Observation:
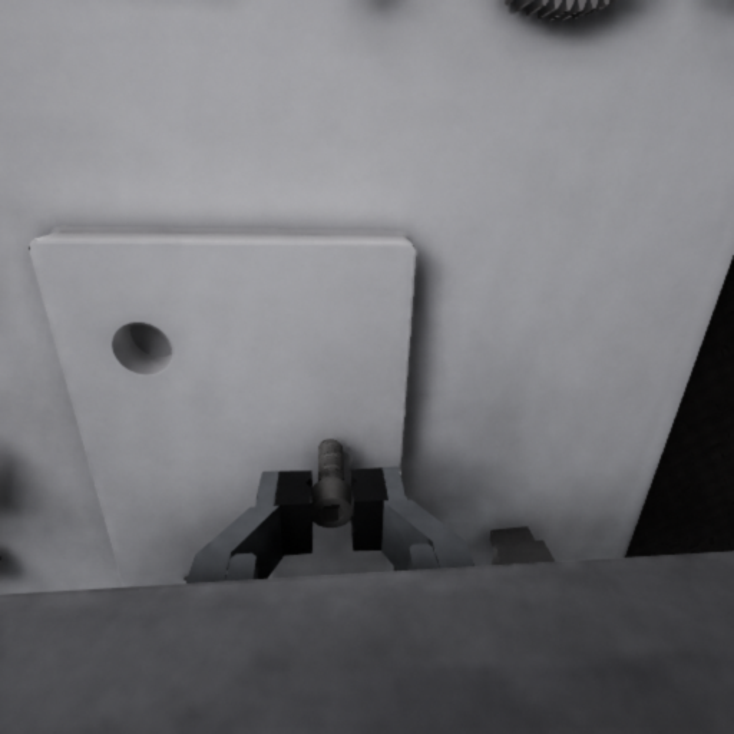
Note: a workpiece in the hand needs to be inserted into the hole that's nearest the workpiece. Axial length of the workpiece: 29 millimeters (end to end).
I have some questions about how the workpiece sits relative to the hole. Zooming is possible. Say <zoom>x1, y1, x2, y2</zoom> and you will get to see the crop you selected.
<zoom>240, 400, 390, 550</zoom>
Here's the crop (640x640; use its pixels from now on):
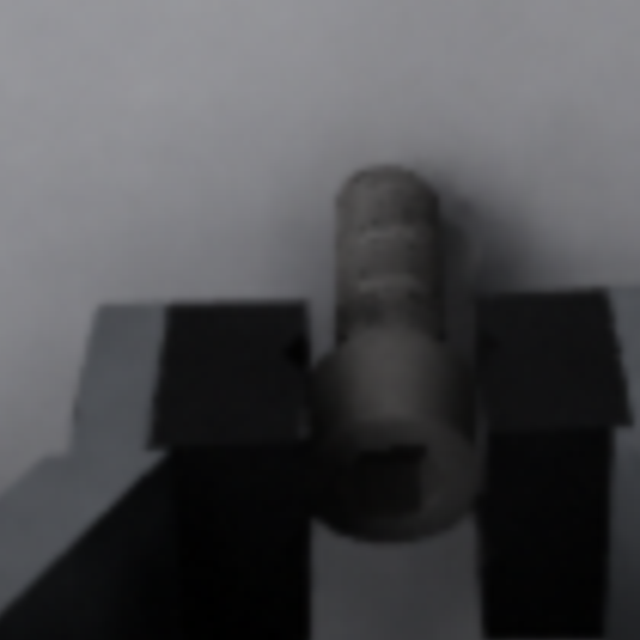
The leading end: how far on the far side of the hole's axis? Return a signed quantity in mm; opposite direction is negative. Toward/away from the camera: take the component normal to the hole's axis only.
-7.7
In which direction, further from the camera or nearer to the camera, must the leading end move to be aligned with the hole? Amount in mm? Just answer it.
further, 7.7 mm
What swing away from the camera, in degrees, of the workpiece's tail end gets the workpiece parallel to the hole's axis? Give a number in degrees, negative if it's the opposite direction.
-6
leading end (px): (387, 202)
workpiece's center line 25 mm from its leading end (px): (392, 443)
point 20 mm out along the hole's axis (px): (432, 432)
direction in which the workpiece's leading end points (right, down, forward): [-0.08, -0.52, 0.85]
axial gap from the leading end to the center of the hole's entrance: 1.8 mm
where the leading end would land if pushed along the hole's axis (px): (387, 189)
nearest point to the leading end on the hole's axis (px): (423, 279)
